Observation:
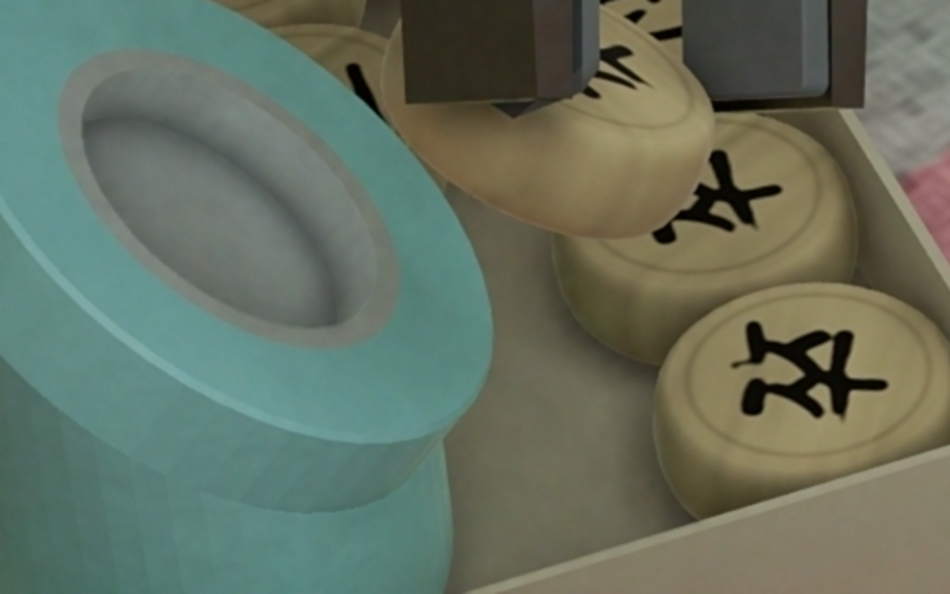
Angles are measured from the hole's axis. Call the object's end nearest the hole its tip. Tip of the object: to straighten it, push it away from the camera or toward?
Away
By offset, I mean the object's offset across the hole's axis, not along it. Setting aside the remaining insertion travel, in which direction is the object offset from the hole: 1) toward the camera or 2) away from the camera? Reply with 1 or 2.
1
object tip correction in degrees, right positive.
-11
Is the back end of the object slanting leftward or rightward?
It slants leftward.
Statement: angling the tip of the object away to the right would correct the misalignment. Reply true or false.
false
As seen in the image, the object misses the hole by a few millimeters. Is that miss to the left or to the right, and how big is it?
To the right, 17 mm
